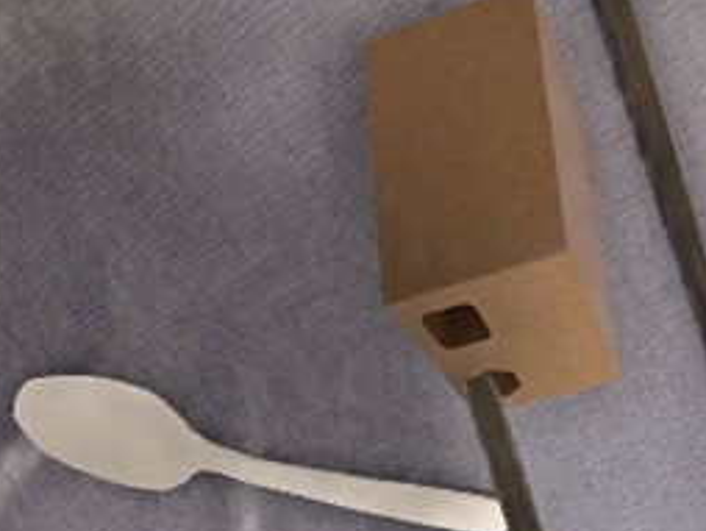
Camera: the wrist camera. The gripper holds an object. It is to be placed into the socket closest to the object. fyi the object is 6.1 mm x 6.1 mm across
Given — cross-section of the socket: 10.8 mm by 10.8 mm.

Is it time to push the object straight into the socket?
Not yet. Swing the object's tail end 10 degrees to the left and 2 degrees away from the viewer, pivoting on its leading end. Twist it 10 degrees anticlockwise, as seen from its tail end. Shift the object 3 mm to the left and 3 mm toward the viewer. Then guide it straight in.
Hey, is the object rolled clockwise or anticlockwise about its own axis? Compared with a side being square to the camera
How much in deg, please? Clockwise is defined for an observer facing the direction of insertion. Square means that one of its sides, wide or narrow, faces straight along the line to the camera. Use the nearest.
Can't tell exactly from this view: somewhere between 6 degrees clockwise and 24 degrees anticlockwise. A closer look or another angle would help.
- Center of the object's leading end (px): (478, 380)
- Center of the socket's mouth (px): (457, 327)
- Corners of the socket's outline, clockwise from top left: (417, 316), (471, 301), (494, 337), (444, 351)
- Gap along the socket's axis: 9 mm
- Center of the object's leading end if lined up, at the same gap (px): (461, 370)
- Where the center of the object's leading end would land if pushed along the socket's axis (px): (473, 339)
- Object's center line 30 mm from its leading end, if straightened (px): (493, 525)
